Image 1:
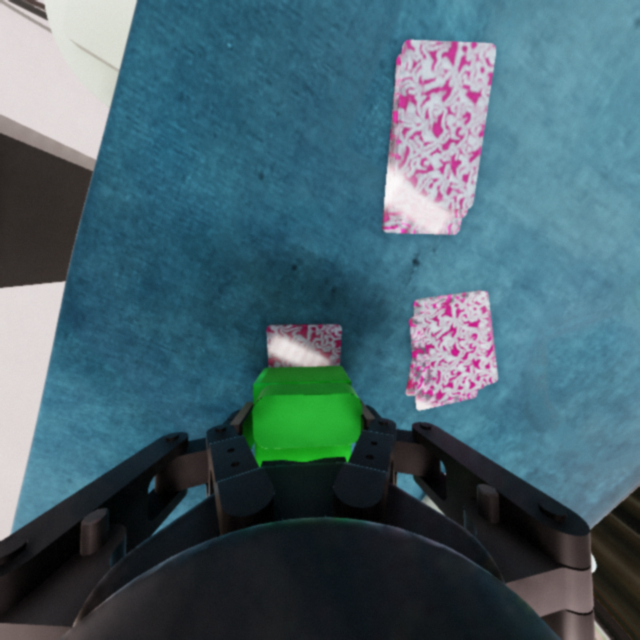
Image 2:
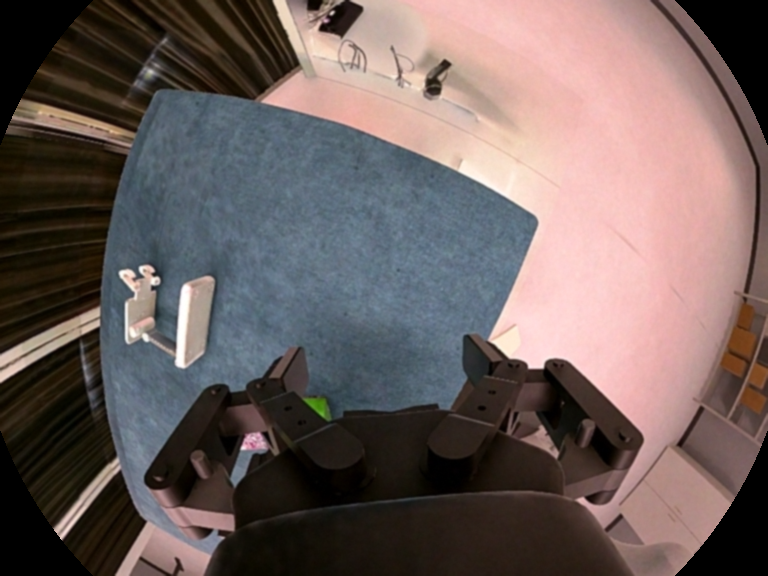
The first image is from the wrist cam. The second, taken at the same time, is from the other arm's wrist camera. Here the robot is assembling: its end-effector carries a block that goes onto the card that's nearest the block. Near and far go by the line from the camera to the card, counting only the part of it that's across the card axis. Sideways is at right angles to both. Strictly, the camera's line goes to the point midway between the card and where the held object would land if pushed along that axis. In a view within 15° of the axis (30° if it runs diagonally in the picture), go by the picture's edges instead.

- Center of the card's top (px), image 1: (304, 376)
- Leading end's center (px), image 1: (303, 405)
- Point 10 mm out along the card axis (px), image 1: (304, 382)
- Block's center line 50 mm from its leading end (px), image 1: (303, 445)
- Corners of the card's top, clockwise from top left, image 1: (265, 324), (342, 324), (337, 419), (271, 422)
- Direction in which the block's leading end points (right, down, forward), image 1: [-0.07, -0.06, 1.00]
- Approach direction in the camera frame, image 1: [-0.08, -0.28, 0.96]
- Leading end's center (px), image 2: (308, 414)
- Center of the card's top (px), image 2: (311, 421)
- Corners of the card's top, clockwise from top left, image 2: (285, 396), (326, 395), (336, 443), (298, 442)
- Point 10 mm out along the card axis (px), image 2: (310, 425)
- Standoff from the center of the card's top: 10.0 mm
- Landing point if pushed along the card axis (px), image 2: (309, 409)
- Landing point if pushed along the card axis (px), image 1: (303, 397)
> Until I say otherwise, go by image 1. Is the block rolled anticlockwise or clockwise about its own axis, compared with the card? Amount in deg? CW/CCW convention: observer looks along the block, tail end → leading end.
Anticlockwise, 1°
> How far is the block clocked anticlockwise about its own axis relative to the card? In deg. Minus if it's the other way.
1
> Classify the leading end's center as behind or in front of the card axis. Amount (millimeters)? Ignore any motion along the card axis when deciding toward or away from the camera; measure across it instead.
Behind, 20.4 mm
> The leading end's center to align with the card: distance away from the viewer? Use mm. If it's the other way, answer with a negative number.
-20.4
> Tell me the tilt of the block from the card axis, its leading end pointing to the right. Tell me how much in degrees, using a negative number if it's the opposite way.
1
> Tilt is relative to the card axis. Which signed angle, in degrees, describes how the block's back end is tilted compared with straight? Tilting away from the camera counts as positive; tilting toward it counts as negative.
-13°
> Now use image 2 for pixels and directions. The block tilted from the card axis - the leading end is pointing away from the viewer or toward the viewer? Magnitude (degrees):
Toward, 11°
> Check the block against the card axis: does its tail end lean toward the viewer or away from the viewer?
Away
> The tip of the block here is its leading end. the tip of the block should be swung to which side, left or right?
right
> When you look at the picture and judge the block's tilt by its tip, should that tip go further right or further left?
The tip should go further right.
